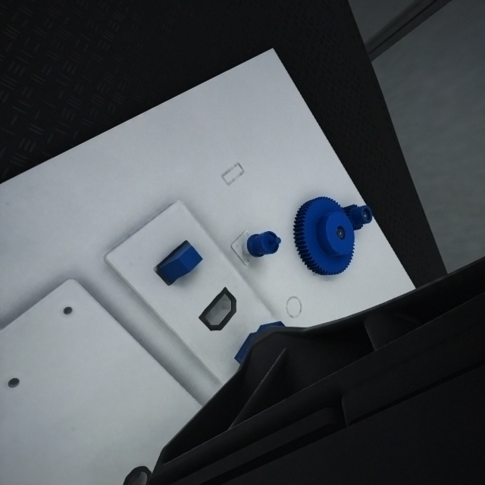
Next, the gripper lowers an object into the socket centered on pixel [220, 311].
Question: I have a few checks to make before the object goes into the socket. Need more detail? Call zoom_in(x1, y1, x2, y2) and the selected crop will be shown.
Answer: zoom_in(120, 240, 310, 430)
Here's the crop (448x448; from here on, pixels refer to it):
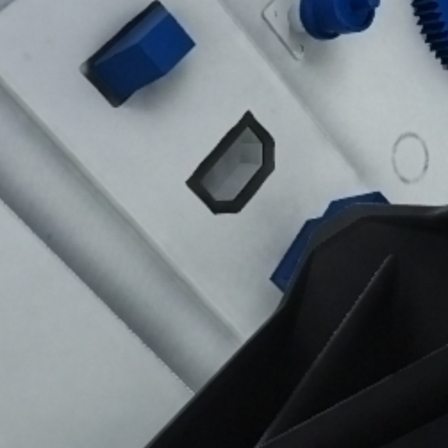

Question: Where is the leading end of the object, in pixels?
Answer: x=300, y=260

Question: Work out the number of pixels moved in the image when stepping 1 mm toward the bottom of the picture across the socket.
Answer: 4.3

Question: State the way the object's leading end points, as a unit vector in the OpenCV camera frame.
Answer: [-0.56, 0.35, 0.75]

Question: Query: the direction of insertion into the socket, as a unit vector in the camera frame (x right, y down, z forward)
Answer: [-0.56, 0.16, 0.82]

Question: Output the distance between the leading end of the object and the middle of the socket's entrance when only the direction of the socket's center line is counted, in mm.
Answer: 12.7 mm

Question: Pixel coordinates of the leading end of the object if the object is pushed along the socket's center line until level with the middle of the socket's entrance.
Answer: x=270, y=252

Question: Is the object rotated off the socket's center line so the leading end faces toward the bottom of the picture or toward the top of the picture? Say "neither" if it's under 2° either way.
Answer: down

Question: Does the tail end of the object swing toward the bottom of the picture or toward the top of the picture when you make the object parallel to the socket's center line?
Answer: down

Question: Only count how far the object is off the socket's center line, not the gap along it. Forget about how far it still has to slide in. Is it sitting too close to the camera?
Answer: No

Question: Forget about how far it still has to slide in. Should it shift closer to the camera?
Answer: Yes
